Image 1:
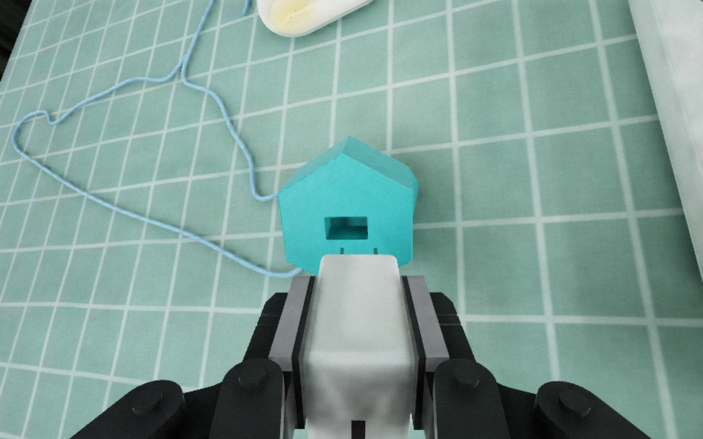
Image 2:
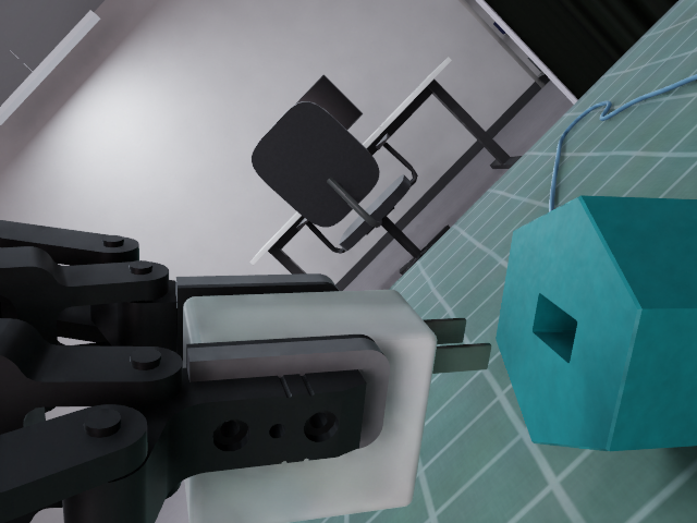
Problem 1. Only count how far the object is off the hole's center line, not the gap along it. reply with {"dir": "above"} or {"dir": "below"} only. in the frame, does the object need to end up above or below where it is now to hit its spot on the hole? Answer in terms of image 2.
{"dir": "above"}
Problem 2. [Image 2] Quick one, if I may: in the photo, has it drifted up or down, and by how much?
Down, 3.5 mm
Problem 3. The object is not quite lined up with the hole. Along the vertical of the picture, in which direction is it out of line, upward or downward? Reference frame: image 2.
Downward
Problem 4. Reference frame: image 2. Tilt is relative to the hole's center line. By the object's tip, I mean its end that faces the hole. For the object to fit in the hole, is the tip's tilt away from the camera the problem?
Yes
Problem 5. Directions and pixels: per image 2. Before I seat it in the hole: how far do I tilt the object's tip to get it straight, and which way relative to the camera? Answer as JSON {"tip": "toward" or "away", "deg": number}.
{"tip": "toward", "deg": 3}
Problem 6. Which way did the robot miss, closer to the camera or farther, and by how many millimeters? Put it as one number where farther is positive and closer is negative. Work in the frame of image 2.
-6.3 mm
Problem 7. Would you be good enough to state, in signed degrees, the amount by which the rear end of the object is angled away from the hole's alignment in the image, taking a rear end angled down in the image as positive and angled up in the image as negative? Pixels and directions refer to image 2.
+2°
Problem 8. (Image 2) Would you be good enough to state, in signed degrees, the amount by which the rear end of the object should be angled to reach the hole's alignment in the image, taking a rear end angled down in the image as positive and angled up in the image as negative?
-2°
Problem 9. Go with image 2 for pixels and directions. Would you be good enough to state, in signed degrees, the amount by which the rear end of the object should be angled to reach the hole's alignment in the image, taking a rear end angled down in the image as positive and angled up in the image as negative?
-2°
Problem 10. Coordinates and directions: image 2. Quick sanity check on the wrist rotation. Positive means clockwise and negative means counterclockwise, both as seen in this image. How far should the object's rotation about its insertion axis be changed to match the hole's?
-3°
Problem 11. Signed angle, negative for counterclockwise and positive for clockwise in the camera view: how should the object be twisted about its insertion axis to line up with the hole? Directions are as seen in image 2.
-3°
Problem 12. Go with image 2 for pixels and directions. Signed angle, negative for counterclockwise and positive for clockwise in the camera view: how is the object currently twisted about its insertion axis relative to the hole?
3°
